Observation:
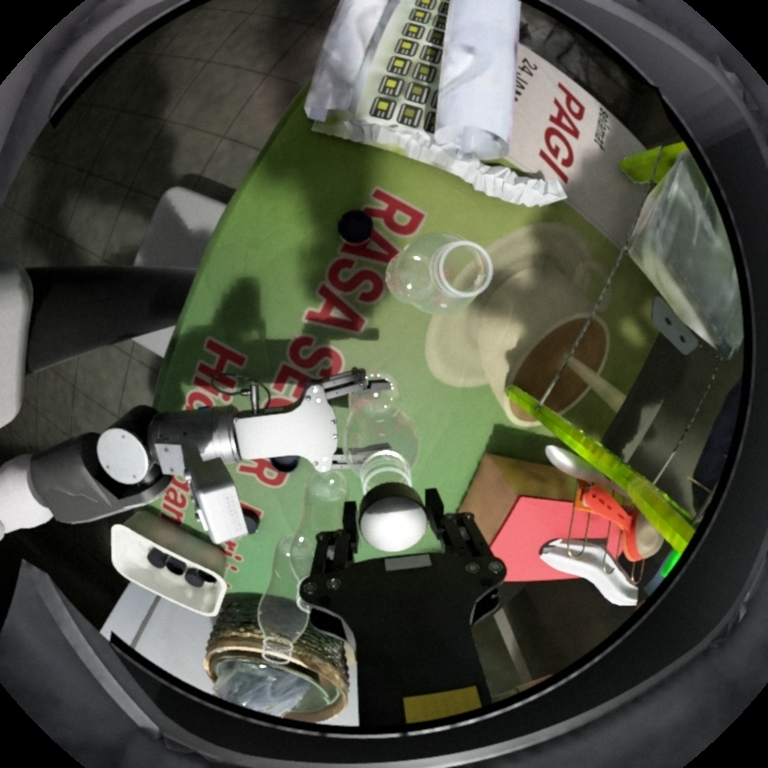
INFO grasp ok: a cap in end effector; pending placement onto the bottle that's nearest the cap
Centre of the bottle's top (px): (387, 489)
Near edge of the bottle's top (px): (384, 468)
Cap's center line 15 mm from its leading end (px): (393, 522)
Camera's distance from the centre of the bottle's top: 22.9 cm
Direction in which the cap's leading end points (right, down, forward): [-0.06, -0.14, 0.99]
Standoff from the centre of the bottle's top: 21.4 mm
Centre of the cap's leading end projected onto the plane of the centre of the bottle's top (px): (388, 491)

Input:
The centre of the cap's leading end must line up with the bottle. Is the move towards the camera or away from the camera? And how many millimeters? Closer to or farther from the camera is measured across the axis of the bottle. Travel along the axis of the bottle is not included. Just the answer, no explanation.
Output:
Towards, 1.7 mm

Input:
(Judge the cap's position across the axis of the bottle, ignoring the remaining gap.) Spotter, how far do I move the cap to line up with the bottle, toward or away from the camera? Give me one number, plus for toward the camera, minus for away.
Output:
+1.7 mm

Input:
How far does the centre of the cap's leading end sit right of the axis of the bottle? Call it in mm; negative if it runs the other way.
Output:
+0.3

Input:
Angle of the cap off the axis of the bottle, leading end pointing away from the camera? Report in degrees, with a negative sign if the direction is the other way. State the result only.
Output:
+8
